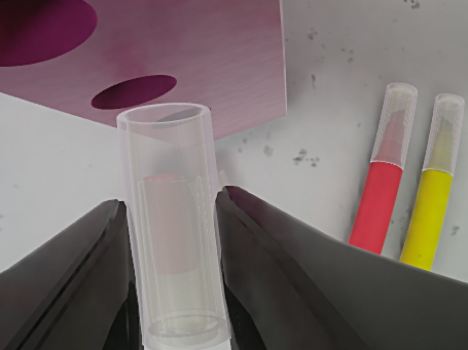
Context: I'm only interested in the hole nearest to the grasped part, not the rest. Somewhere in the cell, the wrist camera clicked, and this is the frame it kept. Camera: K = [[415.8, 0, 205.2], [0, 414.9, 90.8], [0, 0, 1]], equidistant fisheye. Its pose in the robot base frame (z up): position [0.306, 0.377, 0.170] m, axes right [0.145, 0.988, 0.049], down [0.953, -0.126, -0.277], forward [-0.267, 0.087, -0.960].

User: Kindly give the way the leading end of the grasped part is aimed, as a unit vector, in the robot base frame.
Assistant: [-1.00, 0.04, 0.01]

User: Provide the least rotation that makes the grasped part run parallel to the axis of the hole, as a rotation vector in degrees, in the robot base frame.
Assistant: [0, -1, 11]

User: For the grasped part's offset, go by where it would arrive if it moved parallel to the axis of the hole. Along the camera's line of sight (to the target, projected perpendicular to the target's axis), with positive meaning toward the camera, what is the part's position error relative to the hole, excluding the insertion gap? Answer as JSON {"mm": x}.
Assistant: {"mm": 8.5}

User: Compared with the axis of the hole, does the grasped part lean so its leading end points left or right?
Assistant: Right

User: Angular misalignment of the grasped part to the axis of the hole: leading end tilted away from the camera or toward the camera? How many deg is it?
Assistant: Toward, 1°

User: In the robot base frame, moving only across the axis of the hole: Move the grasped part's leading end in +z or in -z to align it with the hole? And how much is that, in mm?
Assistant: -z, 8.4 mm

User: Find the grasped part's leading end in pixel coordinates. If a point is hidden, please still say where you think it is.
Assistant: (163, 114)

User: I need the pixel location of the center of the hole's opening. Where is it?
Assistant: (134, 93)

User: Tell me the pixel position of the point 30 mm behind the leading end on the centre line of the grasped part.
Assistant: (182, 300)

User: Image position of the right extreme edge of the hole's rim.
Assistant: (176, 81)

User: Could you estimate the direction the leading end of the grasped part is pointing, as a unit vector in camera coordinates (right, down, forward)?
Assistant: [-0.11, -0.96, 0.26]

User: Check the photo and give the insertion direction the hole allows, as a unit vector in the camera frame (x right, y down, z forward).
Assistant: [-0.30, -0.92, 0.25]

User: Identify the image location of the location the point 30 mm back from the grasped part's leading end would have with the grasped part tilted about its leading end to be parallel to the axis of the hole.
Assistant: (220, 293)

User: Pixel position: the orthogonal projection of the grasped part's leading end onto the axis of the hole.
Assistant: (144, 130)

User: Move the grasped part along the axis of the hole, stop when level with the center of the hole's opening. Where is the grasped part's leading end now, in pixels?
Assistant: (151, 73)

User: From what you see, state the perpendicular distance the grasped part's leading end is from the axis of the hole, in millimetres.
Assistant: 9.3 mm
